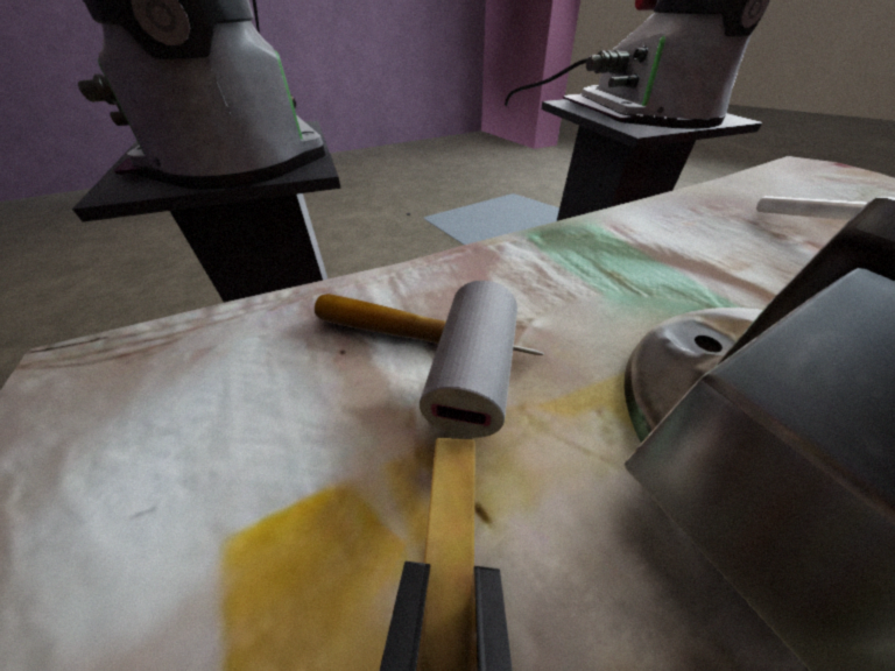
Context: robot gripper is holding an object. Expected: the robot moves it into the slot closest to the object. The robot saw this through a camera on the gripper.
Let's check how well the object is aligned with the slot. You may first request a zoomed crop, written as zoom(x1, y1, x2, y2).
zoom(330, 370, 580, 620)
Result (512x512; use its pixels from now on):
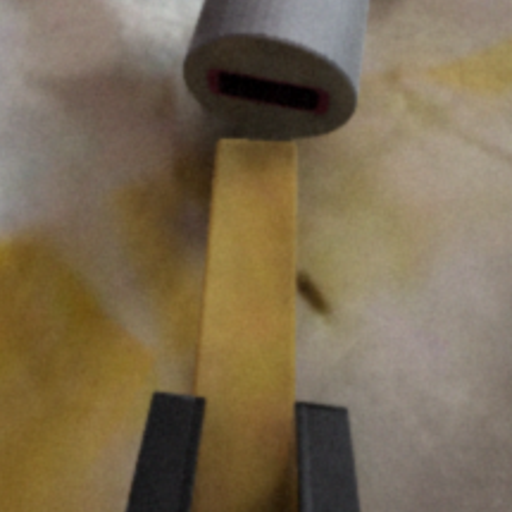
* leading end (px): (256, 141)
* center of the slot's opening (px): (267, 91)
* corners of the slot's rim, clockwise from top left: (216, 70), (320, 90), (316, 112), (217, 92)
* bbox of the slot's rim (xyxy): [216, 70, 320, 112]
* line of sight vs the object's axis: 70°
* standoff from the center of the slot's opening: 8.6 mm
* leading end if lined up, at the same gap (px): (257, 135)
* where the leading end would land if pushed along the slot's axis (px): (266, 97)
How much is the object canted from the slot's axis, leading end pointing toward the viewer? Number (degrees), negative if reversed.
8
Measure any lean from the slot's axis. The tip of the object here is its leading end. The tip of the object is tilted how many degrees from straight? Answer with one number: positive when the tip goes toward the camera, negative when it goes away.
+8°
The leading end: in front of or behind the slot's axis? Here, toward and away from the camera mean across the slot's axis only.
behind
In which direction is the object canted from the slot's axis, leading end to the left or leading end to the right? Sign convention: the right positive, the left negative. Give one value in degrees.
-9
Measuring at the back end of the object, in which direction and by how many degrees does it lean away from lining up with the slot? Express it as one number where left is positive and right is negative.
-9°
